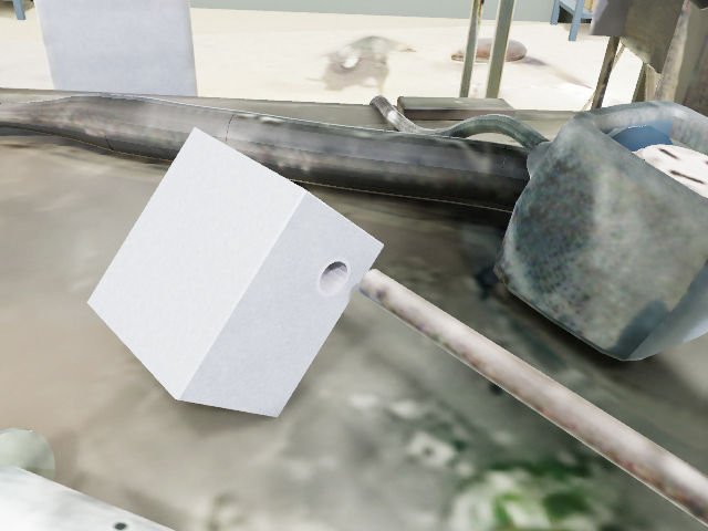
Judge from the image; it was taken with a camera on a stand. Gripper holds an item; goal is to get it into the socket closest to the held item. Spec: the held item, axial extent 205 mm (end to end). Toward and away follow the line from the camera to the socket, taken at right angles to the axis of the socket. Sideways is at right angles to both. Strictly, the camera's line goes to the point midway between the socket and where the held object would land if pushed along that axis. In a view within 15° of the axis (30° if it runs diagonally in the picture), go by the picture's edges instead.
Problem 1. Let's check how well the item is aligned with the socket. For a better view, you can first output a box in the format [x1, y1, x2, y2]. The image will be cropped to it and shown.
[310, 220, 460, 370]
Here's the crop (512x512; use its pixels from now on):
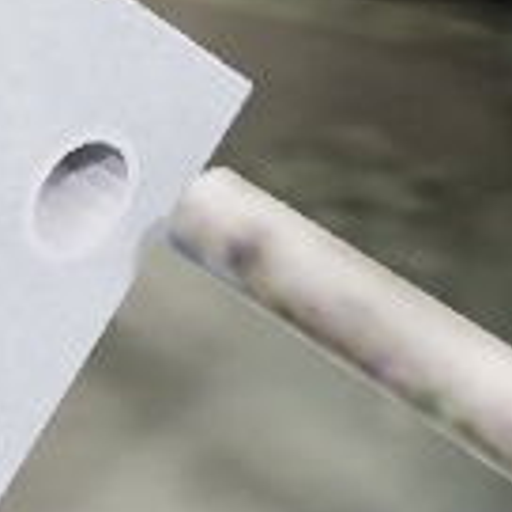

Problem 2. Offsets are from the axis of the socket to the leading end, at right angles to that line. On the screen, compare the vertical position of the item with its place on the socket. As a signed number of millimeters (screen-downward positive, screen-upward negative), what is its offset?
-4 mm

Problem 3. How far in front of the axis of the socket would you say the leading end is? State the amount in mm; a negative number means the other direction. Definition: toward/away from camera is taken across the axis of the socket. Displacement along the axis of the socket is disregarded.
-1

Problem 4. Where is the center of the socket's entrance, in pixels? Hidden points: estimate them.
(81, 196)

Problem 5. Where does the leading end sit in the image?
(197, 208)

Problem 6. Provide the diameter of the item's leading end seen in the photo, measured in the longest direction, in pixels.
99 px

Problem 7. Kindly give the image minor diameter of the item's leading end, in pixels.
55 px

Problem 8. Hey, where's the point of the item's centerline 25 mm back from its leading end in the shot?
(461, 379)

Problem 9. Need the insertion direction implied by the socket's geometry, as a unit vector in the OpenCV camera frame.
[-0.68, -0.43, 0.59]

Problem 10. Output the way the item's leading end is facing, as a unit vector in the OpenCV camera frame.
[-0.68, -0.44, 0.59]

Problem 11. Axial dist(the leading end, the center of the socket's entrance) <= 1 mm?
No

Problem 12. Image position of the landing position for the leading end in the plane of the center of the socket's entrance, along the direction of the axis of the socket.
(119, 157)
